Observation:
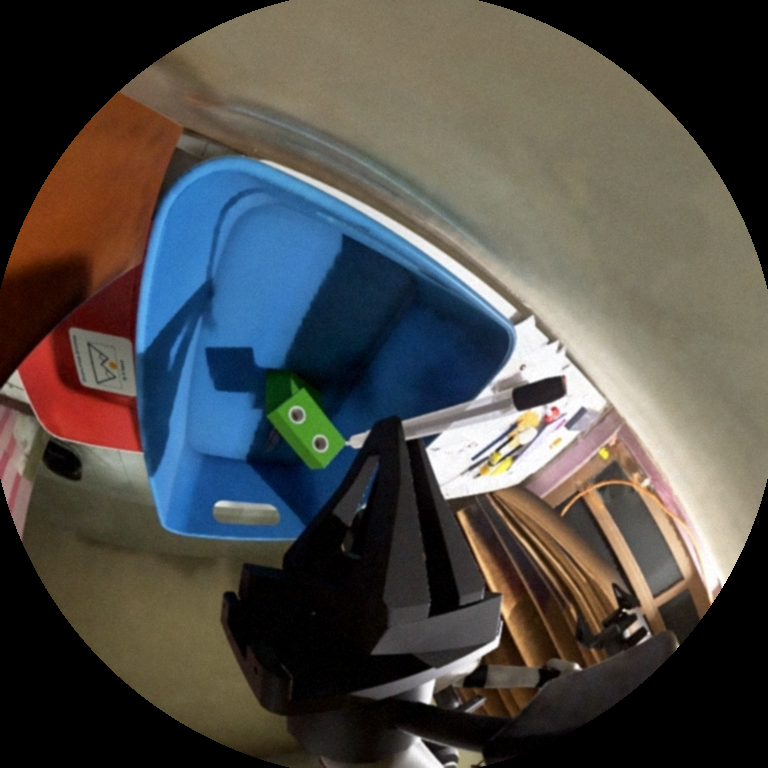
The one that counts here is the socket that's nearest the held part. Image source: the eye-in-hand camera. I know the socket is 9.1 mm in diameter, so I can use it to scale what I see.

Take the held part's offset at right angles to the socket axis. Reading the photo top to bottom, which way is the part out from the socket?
Toward the bottom
